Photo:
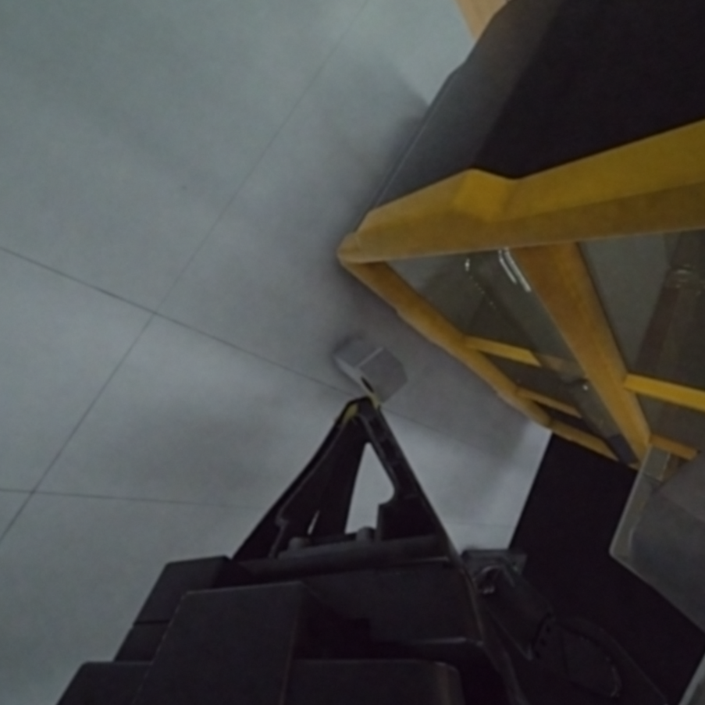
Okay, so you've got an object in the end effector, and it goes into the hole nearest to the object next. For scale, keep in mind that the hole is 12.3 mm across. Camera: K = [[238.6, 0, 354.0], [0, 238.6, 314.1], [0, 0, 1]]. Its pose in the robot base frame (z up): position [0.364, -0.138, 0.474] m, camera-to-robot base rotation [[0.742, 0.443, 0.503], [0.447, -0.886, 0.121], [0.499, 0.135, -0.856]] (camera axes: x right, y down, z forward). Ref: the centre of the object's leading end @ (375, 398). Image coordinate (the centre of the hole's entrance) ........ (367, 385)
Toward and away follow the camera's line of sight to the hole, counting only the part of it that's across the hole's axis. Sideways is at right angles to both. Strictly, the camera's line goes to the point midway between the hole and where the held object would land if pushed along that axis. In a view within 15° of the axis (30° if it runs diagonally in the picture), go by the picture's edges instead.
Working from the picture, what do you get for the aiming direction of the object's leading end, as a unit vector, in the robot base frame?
[0.50, 0.86, 0.02]

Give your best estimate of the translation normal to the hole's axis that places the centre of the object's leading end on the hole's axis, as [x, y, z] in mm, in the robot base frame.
[-3.0, 1.9, -8.7]

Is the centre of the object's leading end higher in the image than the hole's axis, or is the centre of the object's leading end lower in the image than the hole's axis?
lower

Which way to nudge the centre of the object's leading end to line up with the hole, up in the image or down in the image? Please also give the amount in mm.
up, 8.3 mm

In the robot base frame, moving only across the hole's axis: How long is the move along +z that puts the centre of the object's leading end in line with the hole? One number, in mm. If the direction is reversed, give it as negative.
-8.7

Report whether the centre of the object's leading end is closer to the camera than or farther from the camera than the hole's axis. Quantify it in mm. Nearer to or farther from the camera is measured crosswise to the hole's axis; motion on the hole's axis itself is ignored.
Hard to tell from this view: probably between 9.0 mm closer and 1.0 mm farther. I'd look again from closer, or from another side.

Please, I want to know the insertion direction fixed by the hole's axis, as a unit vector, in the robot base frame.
[0.53, 0.85, 0.00]

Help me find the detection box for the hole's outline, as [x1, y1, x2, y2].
[360, 376, 374, 393]

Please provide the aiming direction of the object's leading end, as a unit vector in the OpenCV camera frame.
[0.77, -0.54, 0.34]

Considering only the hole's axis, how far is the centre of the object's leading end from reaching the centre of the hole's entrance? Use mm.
2.2 mm

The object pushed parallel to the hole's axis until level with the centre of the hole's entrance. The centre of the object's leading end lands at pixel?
(378, 395)

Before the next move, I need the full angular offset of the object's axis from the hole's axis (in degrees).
2°
